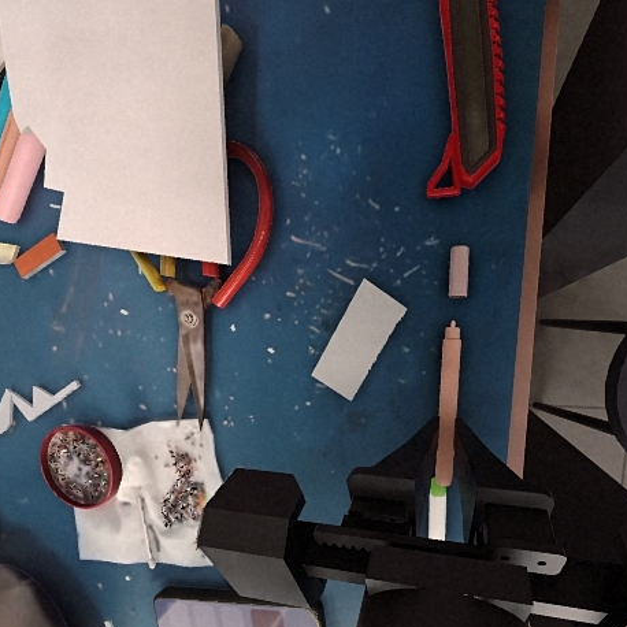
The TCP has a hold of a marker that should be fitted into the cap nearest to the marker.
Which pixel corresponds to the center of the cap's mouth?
(457, 296)

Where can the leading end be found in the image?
(453, 320)

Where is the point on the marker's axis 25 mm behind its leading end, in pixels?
(450, 360)

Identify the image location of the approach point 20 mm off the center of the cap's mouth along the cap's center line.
(456, 329)

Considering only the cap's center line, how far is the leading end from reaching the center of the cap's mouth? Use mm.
14.8 mm

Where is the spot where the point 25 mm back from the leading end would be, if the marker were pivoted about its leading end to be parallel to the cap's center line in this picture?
(451, 360)

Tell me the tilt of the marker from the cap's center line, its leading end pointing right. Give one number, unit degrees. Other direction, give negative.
1.1

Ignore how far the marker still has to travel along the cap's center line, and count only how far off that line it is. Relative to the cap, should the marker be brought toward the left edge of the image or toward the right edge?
It should be brought toward the right edge.

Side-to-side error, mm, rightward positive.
-2.2 mm

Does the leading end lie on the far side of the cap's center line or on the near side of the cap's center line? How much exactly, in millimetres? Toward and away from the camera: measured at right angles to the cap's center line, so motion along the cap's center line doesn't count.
Hard to tell from this view: probably between 13.0 mm to the near side and 11.0 mm to the far side. I'd look again from closer, or from another side.

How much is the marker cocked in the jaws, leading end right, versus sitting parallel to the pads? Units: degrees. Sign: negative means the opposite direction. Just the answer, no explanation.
0.0

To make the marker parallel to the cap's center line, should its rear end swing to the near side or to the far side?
Far side

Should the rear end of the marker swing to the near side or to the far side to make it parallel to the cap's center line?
Far side

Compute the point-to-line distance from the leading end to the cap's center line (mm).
3.0 mm
